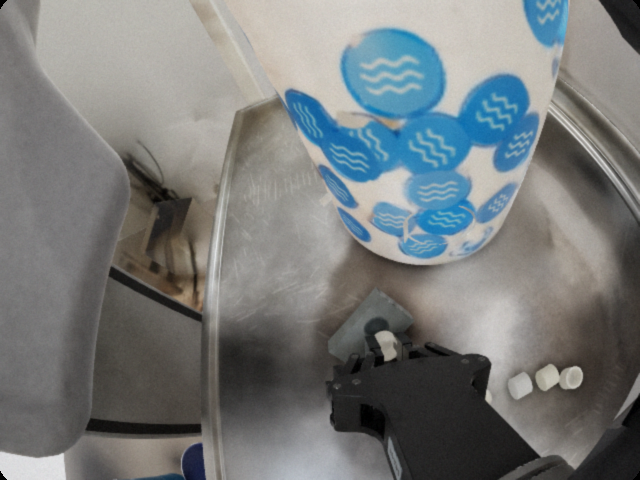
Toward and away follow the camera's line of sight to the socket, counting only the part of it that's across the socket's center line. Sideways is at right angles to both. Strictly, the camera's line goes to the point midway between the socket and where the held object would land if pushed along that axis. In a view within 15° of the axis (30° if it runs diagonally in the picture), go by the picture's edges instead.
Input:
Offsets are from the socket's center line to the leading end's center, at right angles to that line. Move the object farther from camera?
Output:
No
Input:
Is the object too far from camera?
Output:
Yes
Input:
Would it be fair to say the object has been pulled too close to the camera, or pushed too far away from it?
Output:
pushed
